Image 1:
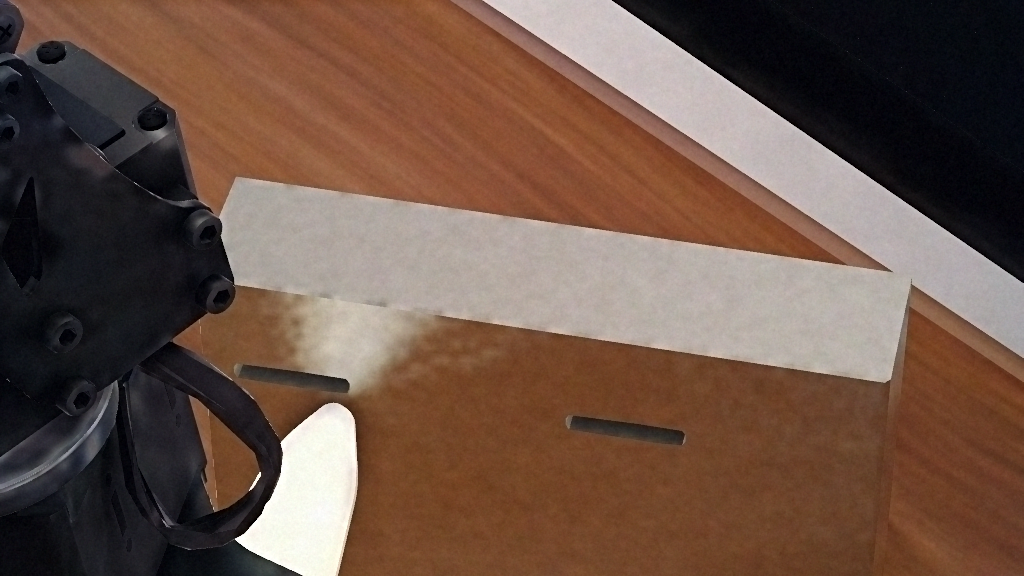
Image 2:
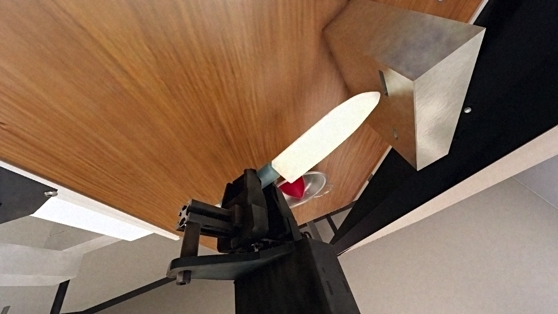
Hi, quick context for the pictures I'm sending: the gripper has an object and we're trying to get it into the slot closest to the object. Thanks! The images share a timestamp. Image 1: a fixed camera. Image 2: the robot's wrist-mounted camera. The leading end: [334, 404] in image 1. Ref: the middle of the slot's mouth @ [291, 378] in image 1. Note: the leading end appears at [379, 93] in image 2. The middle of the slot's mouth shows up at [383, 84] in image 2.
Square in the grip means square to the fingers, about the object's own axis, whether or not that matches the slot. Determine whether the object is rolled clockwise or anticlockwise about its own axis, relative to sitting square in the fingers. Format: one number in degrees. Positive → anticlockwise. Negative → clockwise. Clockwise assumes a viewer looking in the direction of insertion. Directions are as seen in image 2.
14

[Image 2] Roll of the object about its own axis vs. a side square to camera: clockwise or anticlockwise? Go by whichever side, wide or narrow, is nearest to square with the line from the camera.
clockwise

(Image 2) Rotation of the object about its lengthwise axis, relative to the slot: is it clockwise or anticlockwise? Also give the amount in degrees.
anticlockwise, 21°

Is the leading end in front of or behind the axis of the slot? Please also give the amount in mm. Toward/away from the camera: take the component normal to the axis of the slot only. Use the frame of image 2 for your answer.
behind, 8 mm

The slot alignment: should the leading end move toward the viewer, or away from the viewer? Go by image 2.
toward

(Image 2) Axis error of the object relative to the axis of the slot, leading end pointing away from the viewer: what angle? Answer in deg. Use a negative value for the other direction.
1
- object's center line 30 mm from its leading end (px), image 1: [288, 526]
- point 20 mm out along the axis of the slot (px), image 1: [261, 458]
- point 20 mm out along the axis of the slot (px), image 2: [352, 108]
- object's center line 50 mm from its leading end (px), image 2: [313, 144]
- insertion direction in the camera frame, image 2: [0.74, -0.59, -0.31]
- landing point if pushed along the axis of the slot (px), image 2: [382, 91]
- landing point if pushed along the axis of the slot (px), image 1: [337, 396]
